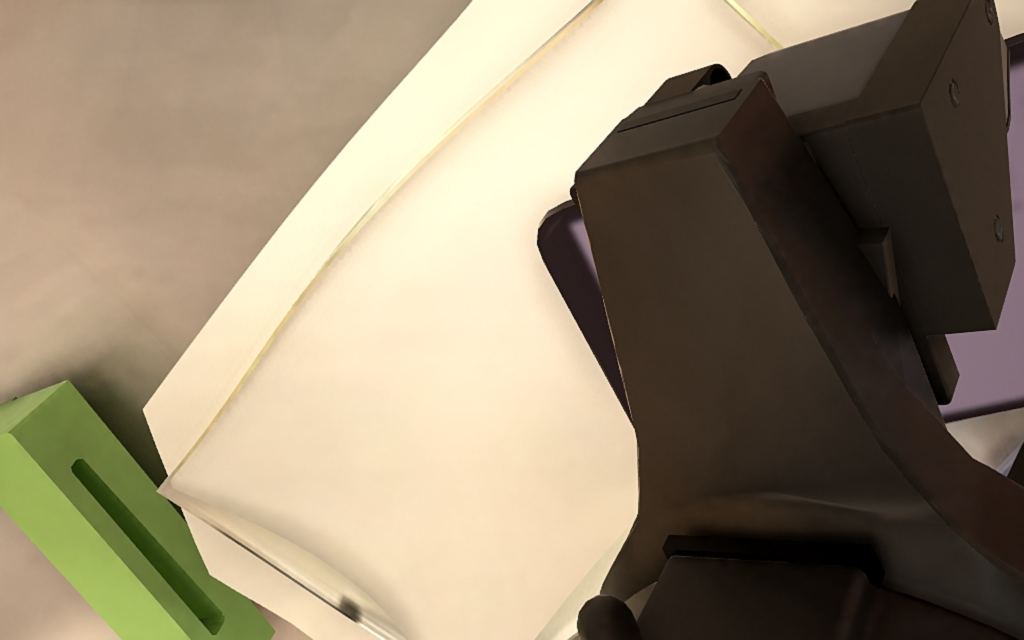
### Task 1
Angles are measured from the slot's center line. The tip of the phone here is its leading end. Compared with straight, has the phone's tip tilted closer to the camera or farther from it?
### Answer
Closer to the camera.

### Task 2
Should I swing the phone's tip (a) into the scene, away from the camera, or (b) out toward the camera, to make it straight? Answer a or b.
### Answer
a

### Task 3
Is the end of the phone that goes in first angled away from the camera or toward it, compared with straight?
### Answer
toward

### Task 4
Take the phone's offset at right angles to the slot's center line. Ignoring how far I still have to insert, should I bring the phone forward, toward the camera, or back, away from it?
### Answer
I should bring it back.

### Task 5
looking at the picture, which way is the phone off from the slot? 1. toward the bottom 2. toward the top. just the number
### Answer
2

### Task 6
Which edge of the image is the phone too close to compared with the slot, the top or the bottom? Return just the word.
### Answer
top

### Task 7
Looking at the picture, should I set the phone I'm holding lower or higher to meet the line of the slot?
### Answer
lower
